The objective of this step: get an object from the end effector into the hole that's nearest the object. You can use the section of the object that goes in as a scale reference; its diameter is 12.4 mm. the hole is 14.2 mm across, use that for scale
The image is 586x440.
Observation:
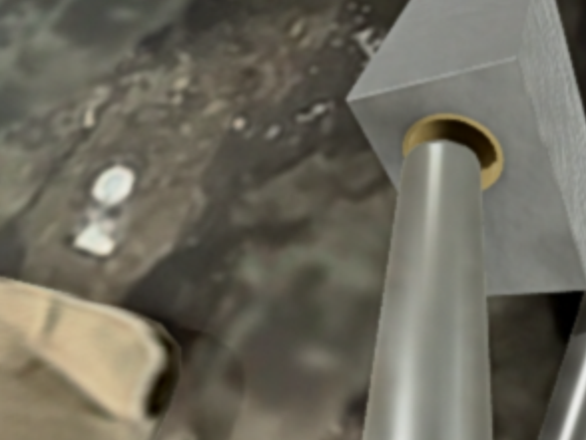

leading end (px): (441, 162)
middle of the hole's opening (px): (452, 156)
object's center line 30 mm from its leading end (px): (430, 395)
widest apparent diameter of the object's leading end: 78 px
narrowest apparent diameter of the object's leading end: 49 px
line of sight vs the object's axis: 51 deg
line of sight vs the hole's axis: 41 deg
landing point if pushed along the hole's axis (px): (455, 123)
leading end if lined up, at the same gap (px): (439, 196)

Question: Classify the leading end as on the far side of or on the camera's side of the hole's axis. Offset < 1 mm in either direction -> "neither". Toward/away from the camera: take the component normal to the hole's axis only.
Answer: camera's side

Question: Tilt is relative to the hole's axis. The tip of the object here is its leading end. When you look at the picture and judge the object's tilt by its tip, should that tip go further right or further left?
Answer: The tip should go further right.

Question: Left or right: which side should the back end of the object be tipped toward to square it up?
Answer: Left

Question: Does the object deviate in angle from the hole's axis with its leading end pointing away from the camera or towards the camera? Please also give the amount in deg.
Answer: towards, 8 deg

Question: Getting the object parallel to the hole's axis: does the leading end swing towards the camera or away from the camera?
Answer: away
